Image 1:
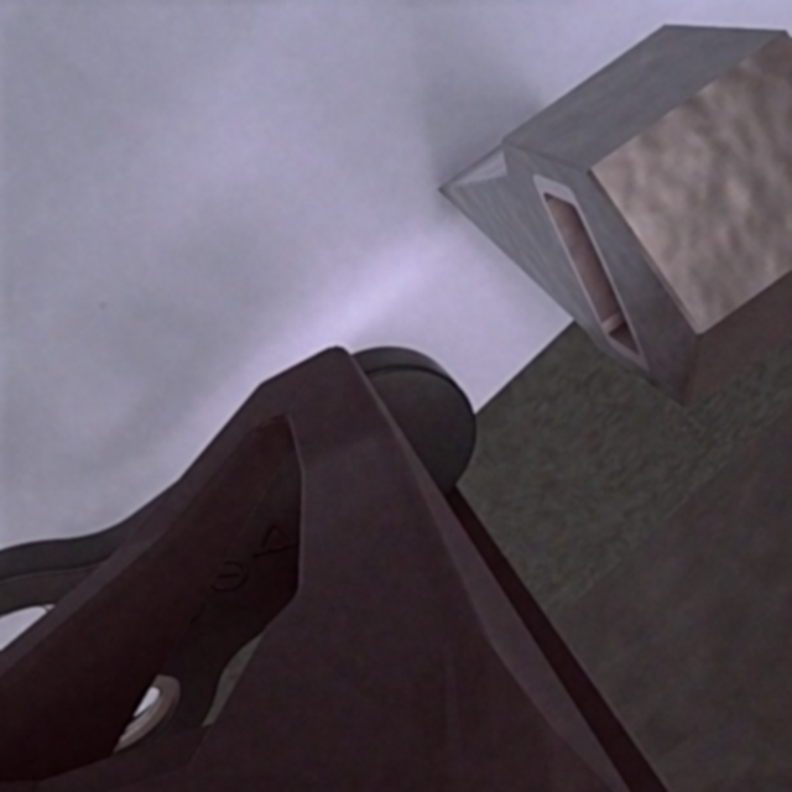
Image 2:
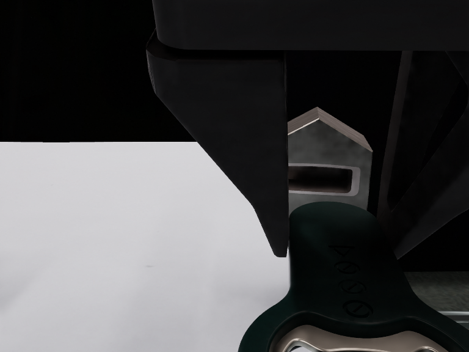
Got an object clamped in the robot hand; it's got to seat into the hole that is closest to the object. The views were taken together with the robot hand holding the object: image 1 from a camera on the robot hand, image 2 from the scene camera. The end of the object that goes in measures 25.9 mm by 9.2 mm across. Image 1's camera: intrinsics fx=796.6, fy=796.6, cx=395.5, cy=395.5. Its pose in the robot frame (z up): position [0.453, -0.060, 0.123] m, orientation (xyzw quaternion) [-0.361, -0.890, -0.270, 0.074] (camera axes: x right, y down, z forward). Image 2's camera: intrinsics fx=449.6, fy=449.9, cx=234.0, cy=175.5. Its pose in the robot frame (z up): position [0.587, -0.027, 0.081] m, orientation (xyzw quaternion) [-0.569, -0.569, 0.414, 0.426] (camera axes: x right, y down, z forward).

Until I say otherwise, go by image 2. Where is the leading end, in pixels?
[328, 213]
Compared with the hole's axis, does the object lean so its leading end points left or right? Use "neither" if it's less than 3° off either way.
neither
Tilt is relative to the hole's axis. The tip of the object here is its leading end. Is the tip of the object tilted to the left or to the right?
The tip is tilted to the left.
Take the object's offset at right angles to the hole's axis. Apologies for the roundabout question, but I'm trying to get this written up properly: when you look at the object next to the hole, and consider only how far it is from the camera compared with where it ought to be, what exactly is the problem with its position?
It's too far from the camera
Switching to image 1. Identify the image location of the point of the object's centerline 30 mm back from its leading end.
[291, 504]
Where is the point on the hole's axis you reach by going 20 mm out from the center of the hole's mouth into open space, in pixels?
[476, 359]
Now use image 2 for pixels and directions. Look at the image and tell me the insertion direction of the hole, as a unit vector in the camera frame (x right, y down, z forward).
[0.15, -0.29, 0.95]
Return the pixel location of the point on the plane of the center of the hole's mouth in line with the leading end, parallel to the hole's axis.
[325, 189]
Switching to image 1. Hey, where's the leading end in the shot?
[456, 383]
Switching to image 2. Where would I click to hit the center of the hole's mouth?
[315, 179]
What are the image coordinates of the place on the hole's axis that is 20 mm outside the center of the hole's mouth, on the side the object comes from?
[316, 197]
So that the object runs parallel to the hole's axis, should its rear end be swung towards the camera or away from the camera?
towards
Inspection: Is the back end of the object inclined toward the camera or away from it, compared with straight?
The back end is inclined 2° away from the camera.
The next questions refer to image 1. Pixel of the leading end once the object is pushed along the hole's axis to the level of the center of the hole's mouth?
[588, 289]
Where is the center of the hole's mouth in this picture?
[593, 276]
